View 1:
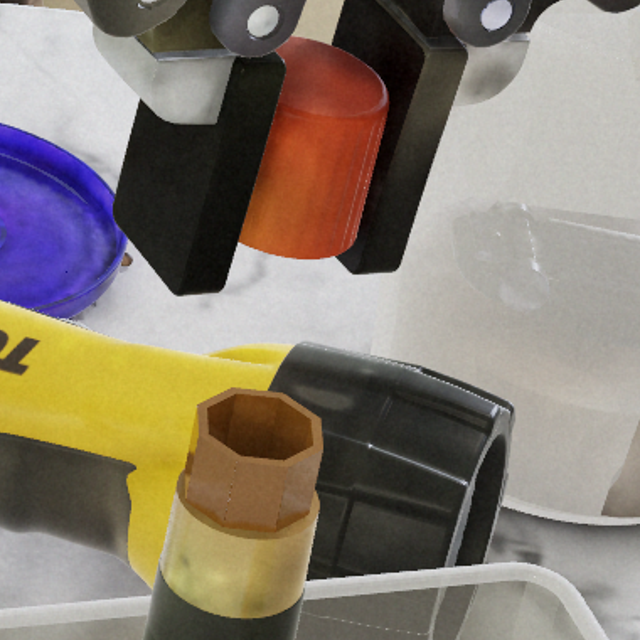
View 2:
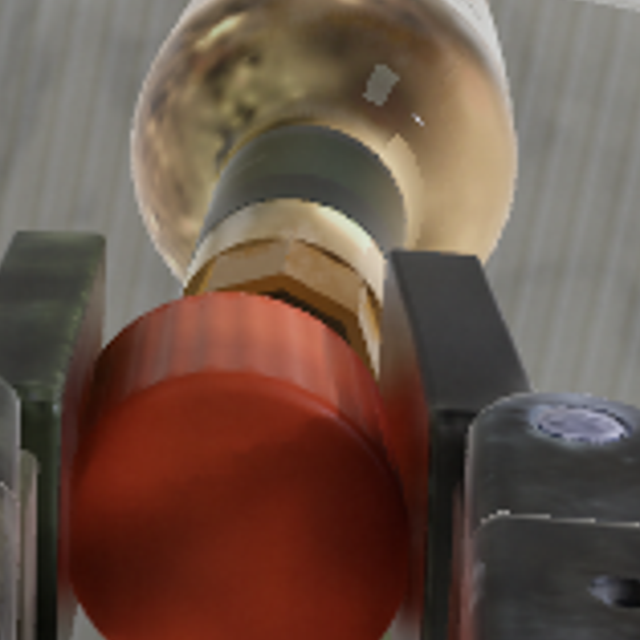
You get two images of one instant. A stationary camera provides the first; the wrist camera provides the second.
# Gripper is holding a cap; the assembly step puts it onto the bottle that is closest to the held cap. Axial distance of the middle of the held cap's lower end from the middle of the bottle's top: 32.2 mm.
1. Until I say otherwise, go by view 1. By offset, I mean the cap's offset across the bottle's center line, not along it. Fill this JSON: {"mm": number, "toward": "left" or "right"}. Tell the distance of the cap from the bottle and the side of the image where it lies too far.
{"mm": 4.1, "toward": "left"}
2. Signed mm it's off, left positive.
4.1 mm
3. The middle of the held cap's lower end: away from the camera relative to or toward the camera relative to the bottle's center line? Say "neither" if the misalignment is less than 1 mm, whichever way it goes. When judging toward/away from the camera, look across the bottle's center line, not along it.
Away
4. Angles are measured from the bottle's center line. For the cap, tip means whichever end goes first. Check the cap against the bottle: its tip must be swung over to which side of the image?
Right
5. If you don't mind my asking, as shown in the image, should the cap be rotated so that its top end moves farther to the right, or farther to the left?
Its top end should move 6° farther to the left.
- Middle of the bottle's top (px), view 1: (259, 426)
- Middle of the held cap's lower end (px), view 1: (273, 212)
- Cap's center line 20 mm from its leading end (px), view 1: (314, 89)
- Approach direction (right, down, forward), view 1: [-0.18, 0.83, 0.52]
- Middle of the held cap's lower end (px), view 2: (232, 439)
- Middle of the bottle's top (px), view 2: (271, 376)
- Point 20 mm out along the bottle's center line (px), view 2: (253, 459)
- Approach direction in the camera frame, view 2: [0.17, -0.11, 0.98]
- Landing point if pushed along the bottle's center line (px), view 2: (266, 309)
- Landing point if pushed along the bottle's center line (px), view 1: (235, 402)
